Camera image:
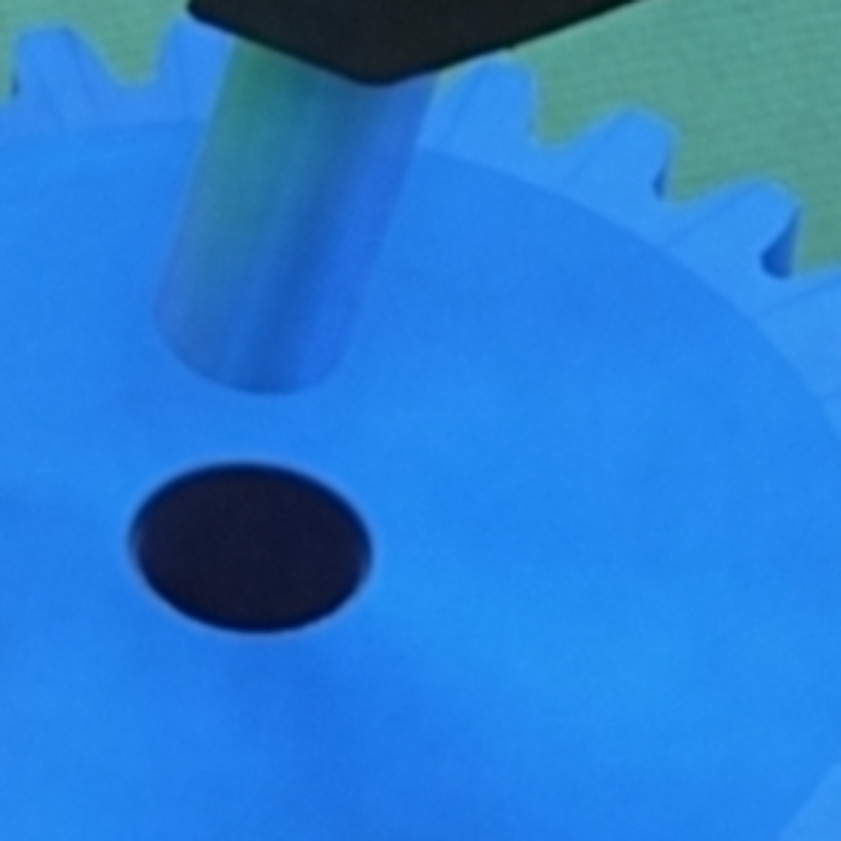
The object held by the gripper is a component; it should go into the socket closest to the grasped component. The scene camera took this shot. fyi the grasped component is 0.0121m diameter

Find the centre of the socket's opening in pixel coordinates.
(250, 546)
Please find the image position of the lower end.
(249, 325)
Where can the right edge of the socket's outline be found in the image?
(366, 557)
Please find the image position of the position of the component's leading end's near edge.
(241, 396)
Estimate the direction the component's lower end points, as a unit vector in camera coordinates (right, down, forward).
[-0.22, 0.67, 0.71]
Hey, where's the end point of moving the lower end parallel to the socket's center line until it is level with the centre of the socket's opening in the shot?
(231, 503)
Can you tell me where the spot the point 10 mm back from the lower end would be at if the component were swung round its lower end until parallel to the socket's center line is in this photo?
(261, 202)
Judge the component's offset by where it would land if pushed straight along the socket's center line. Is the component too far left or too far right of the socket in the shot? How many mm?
Left, 1 mm
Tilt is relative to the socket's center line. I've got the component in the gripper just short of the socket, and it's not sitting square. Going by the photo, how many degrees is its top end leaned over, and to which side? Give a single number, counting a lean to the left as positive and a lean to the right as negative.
-9°
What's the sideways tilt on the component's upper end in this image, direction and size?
Right, 9°
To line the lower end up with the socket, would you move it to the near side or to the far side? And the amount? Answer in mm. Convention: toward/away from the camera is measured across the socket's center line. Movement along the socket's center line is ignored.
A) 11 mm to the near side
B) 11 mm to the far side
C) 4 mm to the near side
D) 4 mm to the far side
C
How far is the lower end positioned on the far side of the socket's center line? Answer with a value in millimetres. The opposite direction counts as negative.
4
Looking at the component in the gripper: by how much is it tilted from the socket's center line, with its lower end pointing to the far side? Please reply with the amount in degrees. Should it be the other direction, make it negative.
1
